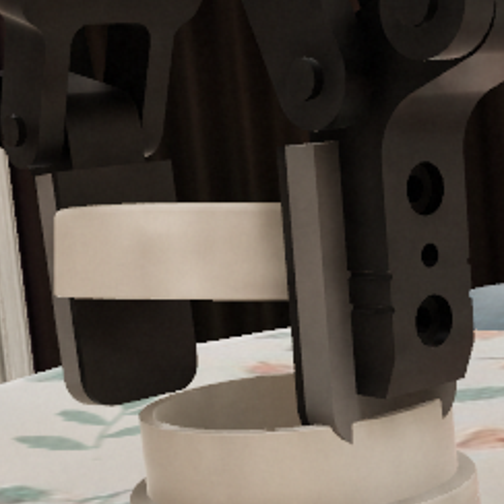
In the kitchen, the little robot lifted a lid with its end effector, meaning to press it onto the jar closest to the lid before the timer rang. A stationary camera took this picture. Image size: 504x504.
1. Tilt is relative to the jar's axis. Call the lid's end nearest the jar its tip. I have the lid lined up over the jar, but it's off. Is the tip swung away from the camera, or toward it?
Toward the camera.

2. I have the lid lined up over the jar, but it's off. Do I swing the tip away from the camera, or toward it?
Away from the camera.

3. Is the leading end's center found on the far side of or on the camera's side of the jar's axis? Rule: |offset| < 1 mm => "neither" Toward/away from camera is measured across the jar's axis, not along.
Far side

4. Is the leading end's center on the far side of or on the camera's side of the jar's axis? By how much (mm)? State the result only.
Far side, 9 mm

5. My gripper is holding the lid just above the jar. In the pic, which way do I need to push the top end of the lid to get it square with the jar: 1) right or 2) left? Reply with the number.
2

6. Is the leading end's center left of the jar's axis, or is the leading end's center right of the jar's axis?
Left

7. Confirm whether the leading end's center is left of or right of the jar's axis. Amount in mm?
Left, 7 mm
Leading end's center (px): (231, 296)
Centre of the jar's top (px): (292, 397)
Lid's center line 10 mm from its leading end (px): (231, 227)
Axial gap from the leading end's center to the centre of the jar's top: 14 mm
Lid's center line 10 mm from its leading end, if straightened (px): (224, 227)
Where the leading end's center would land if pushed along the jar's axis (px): (241, 391)
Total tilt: 8°
